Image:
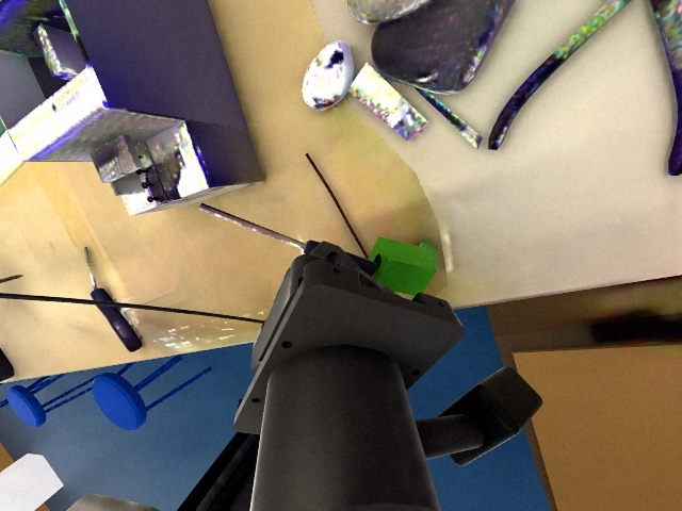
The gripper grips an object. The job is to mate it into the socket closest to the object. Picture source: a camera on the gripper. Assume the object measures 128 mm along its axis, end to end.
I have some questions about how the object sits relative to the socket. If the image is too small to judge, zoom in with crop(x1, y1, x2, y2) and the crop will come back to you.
crop(310, 210, 420, 320)
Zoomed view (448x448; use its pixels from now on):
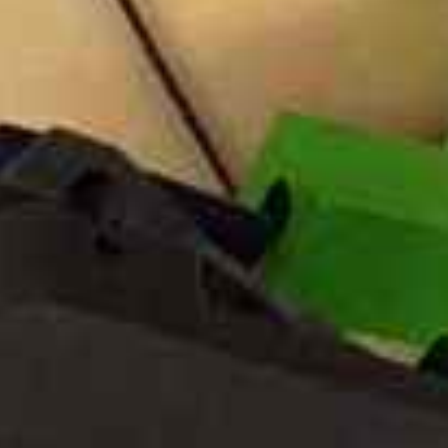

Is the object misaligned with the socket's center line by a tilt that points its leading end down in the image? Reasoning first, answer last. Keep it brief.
Leading end at (260, 245)
10 mm back along its center line: (213, 228)
If it were straight, that would be at (211, 235)
The difference has a component of 6.5 px up in the image
At about 5.32 px/mm, that's 6.5 / 5.32 = 1.2 mm
Its rear end leans asin(1.2 / 10) = 7° that way, so its leading end points down in the image
Answer: Yes

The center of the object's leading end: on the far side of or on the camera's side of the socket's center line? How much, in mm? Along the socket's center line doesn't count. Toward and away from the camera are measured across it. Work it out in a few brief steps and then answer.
Leading end at (260, 245), socket at (273, 215)
Gap along the axis ≈ 1.6 mm
Pushed straight in, it lands at (267, 247)
Its miss has a component of 1.0 px towards the camera
Scale that way ≈ 2.08 px/mm
Offset = 1.0 / 2.08 = 0.5 mm
Answer: 0.5 mm to the camera's side

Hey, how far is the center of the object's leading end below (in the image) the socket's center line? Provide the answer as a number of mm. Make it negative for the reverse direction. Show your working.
Leading end at (260, 245), socket at (273, 215)
Gap along the axis ≈ 1.6 mm
Pushed straight in, it lands at (267, 247)
Its miss has a component of 32.5 px down in the image
Scale that way ≈ 5.24 px/mm
Offset = 32.5 / 5.24 = 6.2 mm
Answer: 6.2

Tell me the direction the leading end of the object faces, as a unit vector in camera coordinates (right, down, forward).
[0.91, 0.33, 0.27]
